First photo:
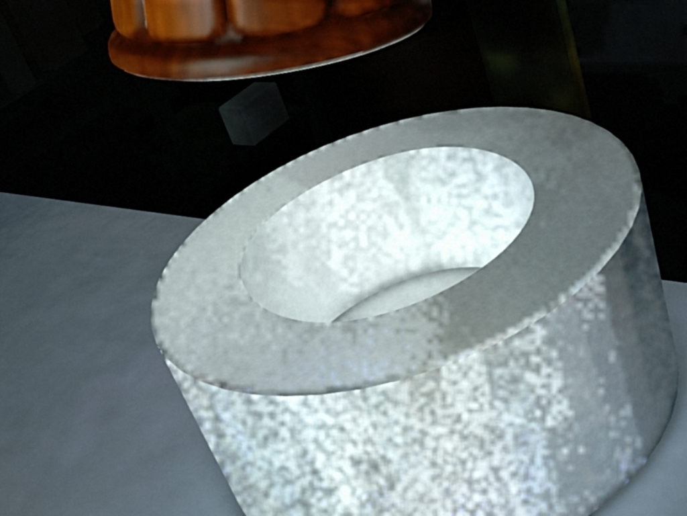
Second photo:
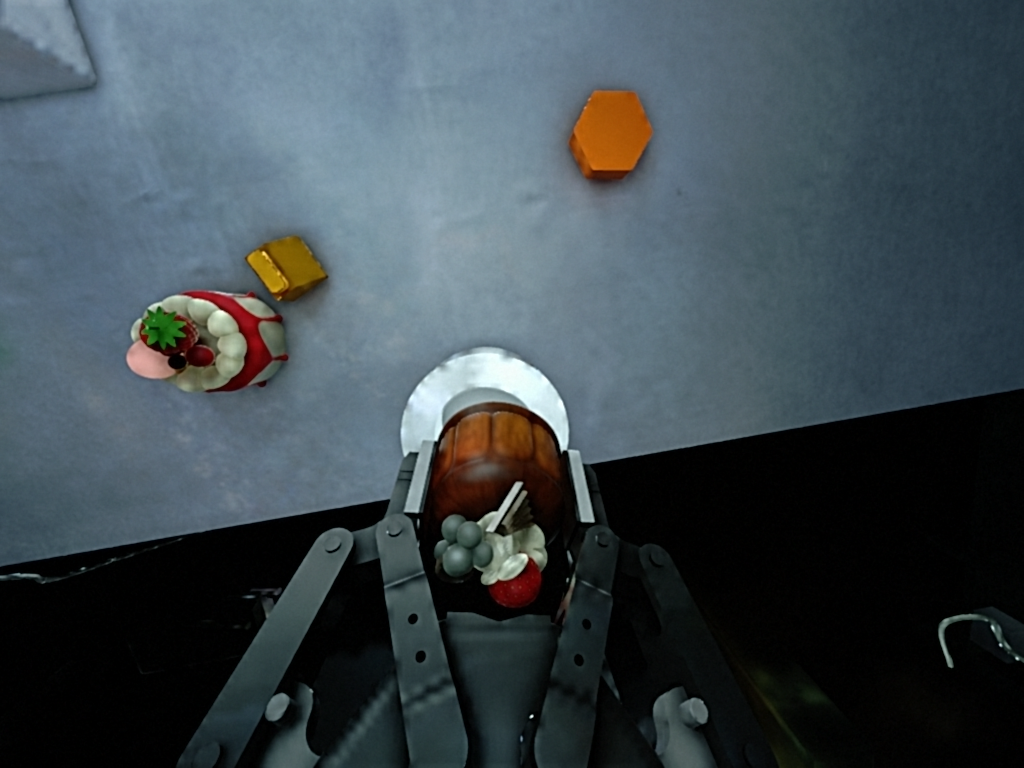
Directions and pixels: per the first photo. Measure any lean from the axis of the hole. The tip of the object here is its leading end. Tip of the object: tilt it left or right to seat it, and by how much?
Right by 12°
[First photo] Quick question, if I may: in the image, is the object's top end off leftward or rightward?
It is off 12° rightward.
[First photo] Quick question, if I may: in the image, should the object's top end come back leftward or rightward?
It should come back 12° leftward.
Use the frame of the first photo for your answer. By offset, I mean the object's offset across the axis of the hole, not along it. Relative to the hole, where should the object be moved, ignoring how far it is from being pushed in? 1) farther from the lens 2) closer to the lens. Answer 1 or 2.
2
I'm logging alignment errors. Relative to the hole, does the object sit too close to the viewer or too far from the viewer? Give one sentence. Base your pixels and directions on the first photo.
It sits too far from the viewer.
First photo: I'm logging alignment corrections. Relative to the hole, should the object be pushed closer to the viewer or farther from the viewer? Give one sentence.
It should be pushed closer to the viewer.
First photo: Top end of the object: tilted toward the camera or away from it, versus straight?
Away
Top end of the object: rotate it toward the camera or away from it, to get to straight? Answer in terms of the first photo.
Toward
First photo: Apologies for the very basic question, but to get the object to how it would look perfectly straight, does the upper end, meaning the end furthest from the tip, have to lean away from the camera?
No
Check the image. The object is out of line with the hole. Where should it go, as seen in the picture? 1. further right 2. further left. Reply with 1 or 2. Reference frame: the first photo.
1
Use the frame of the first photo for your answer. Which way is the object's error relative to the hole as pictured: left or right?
Left
